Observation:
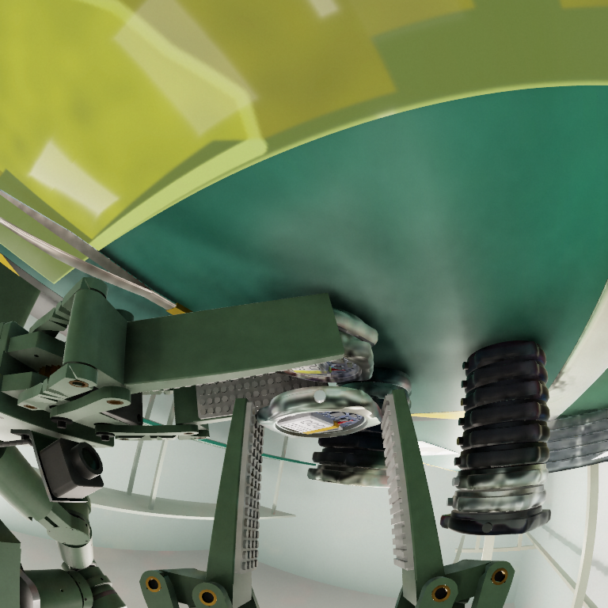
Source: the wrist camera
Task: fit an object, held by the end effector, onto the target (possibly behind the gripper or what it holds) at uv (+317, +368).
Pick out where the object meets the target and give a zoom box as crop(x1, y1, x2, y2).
crop(200, 260, 440, 500)
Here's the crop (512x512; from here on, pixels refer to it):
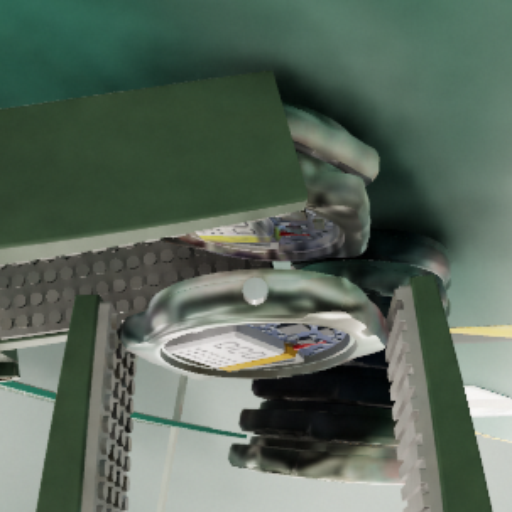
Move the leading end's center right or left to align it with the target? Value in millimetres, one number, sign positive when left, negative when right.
4
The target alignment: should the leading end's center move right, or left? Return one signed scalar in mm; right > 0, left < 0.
-4
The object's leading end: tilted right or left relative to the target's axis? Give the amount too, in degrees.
Left, 9°
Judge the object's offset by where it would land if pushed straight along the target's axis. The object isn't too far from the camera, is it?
Yes, it is.
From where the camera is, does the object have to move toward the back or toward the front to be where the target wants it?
front
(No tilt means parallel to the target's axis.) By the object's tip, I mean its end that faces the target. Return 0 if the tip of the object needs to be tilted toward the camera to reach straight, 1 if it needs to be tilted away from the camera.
0
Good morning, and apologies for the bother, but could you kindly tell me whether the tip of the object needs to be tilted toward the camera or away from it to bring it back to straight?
Toward
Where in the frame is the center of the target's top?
(249, 232)
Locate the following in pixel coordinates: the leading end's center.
(257, 308)
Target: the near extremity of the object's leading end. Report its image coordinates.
(262, 265)
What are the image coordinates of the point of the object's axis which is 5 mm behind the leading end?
(258, 332)
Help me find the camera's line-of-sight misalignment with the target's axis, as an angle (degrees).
71°
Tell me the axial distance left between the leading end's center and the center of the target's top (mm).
14 mm
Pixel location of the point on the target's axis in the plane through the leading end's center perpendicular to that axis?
(239, 301)
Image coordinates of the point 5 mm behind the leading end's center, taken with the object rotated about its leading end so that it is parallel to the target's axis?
(253, 333)
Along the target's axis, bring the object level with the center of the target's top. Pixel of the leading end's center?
(266, 241)
